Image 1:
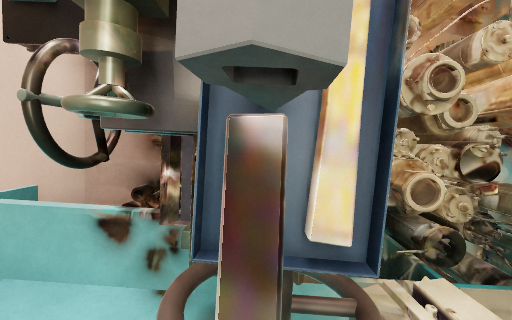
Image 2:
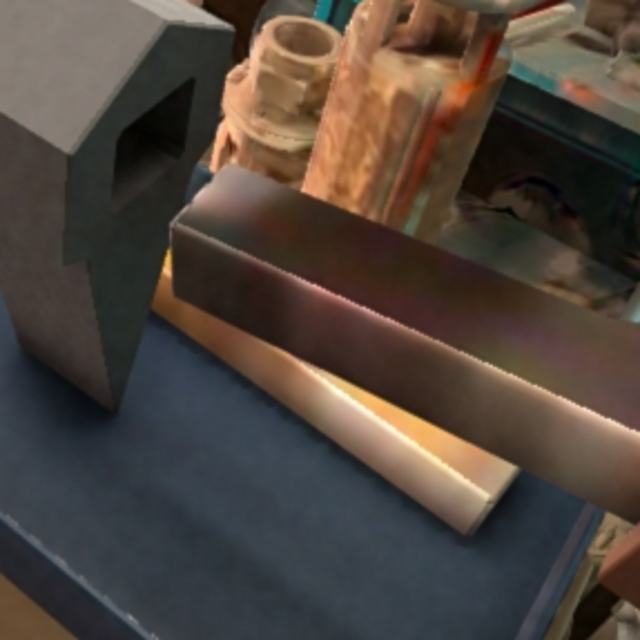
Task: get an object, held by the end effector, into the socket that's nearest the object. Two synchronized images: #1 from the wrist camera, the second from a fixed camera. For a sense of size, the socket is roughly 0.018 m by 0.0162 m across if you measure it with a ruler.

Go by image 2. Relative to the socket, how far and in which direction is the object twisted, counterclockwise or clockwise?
It's twisted 2.1° counterclockwise.
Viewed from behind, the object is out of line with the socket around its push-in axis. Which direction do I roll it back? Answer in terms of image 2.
Clockwise
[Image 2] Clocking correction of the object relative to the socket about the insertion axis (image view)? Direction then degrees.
CW 2.1 deg
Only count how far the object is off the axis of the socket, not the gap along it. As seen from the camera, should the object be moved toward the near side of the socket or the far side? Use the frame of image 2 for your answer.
near
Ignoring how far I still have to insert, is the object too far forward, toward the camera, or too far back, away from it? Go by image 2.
It's too far back.
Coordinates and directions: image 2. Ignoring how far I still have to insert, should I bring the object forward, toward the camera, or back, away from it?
I should bring it forward.
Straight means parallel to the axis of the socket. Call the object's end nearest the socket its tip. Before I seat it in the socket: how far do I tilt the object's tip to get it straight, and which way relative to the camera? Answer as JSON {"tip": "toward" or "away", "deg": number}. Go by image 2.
{"tip": "toward", "deg": 4.9}
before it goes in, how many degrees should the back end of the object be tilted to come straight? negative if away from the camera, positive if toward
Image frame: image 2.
-4.9°
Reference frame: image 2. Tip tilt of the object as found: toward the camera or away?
As found, the tip is tilted 4.9° away from the camera.
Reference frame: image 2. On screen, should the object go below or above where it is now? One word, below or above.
above
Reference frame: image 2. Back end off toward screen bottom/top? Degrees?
Toward screen top, 6.7°
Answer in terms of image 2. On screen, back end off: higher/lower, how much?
Higher, 6.7°
